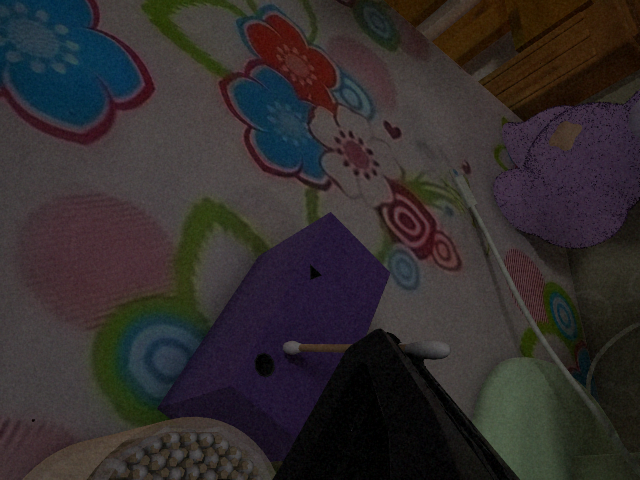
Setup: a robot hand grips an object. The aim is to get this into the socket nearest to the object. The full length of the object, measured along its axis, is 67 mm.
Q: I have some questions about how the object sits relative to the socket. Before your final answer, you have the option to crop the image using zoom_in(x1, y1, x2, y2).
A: zoom_in(240, 270, 380, 410)
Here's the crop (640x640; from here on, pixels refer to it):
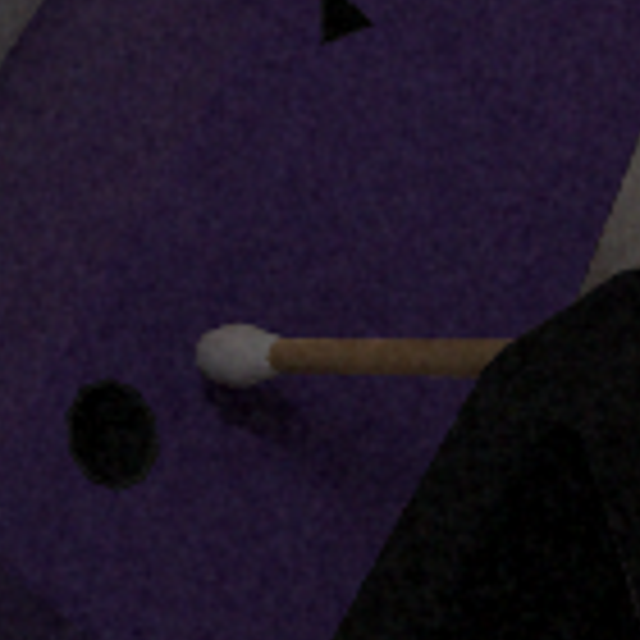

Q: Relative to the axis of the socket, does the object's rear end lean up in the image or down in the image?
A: down

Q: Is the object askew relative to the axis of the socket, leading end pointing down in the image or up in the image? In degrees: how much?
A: up, 10°

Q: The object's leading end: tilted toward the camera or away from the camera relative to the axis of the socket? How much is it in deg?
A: away, 9°

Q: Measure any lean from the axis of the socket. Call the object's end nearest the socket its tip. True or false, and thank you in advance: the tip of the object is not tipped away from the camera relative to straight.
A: False

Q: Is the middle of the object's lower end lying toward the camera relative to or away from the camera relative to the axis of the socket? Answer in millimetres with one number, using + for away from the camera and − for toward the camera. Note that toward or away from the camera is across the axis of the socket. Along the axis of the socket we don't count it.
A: 6

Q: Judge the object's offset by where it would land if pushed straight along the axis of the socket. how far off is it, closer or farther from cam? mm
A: farther, 6 mm

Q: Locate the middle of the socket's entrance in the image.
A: (112, 433)

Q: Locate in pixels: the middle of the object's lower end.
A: (207, 354)

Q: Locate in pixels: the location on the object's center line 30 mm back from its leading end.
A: (467, 359)

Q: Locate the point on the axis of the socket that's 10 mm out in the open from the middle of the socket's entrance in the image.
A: (198, 405)

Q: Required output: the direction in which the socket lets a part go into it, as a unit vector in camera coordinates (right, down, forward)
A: [-0.63, 0.36, 0.69]

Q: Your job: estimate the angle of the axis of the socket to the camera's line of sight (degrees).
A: 35°

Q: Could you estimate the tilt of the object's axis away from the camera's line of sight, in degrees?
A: 30°

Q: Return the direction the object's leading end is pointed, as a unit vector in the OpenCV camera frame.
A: [-0.56, 0.16, 0.81]

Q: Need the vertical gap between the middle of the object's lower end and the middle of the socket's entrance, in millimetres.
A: 5 mm

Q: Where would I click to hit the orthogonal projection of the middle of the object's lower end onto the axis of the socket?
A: (154, 420)

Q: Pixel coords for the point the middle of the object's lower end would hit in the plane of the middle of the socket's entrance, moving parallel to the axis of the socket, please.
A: (165, 369)
